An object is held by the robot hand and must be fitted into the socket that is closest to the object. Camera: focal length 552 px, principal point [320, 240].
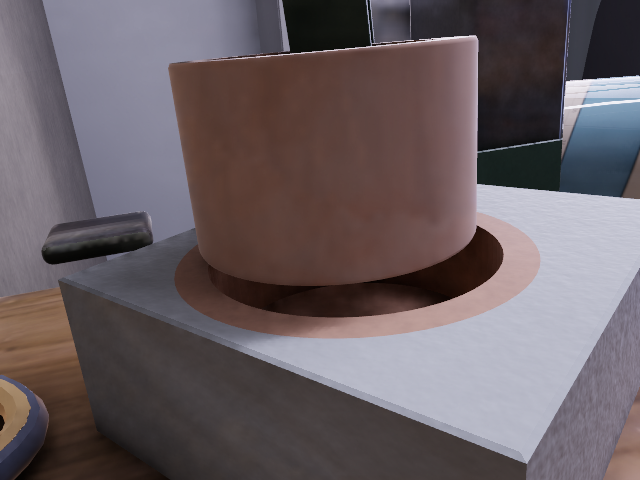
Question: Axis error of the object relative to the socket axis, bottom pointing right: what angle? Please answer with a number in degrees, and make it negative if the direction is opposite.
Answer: 0

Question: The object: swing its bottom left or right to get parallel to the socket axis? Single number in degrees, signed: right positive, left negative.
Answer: 0

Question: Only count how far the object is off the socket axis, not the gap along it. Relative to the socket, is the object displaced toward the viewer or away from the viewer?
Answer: Away from the viewer

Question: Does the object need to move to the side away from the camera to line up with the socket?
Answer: No

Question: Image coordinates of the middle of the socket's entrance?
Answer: [352, 249]

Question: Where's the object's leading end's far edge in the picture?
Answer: [335, 194]

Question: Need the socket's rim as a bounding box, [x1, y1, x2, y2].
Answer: [207, 207, 503, 317]

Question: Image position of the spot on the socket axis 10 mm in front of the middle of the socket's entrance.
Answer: [350, 215]

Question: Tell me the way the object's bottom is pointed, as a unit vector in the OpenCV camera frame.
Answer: [0.09, 0.94, 0.33]

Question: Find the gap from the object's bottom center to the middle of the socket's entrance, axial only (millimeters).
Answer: 4.2

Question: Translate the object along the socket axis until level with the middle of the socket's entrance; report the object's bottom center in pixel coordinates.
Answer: [336, 243]
